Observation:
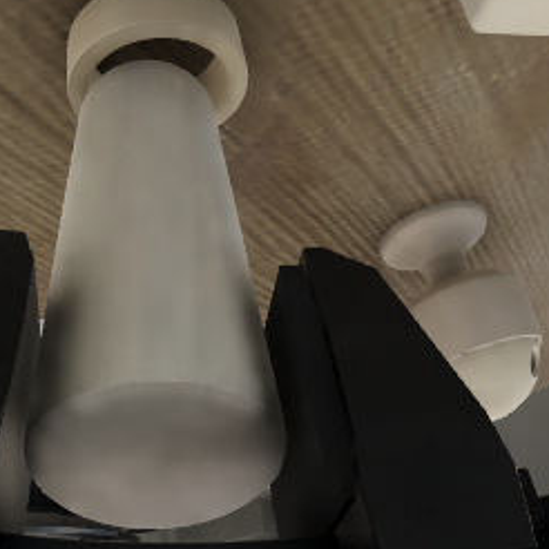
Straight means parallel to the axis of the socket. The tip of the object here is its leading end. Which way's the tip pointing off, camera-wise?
Away from the camera.

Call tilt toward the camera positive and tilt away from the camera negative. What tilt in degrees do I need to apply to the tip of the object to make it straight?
+24°

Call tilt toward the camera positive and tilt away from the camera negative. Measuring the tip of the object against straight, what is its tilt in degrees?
-24°

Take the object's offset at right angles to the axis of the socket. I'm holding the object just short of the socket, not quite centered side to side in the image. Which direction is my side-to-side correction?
Rightward.

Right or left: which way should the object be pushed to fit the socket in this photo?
It should be pushed to the right.
